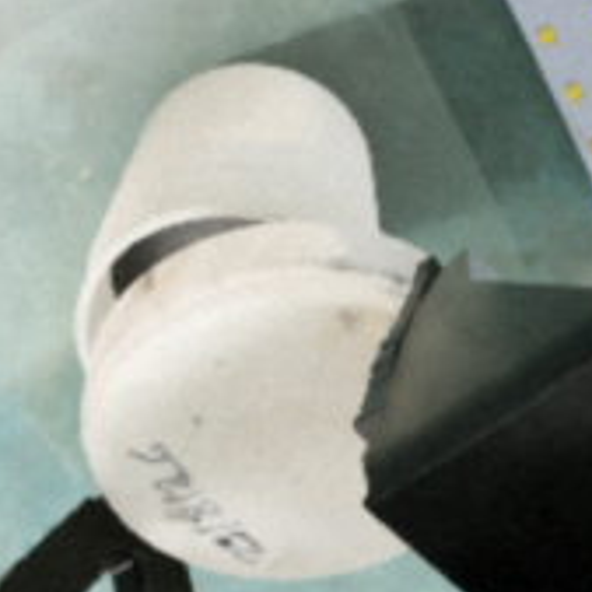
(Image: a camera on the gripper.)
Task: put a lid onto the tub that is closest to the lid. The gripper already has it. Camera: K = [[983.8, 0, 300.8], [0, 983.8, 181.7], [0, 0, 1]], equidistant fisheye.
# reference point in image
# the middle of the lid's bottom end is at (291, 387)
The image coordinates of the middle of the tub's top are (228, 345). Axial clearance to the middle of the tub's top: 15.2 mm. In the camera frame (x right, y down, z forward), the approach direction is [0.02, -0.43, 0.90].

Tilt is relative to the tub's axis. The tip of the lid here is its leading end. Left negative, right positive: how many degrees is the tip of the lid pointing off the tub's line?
-6°
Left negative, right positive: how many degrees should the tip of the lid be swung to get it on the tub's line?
6°
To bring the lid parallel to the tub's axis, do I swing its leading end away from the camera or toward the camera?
Away
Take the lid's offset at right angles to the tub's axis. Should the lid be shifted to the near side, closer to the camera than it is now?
No
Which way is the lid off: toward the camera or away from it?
Toward the camera, 4.0 mm.
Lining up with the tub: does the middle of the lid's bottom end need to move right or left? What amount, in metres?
Left, 0.0107 m
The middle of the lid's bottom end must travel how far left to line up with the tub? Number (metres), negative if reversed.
0.0107
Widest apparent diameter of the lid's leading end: 402 px
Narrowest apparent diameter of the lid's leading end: 295 px
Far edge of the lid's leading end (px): (274, 515)
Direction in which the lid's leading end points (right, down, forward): [-0.08, -0.51, 0.85]
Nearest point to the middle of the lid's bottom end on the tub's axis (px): (221, 400)
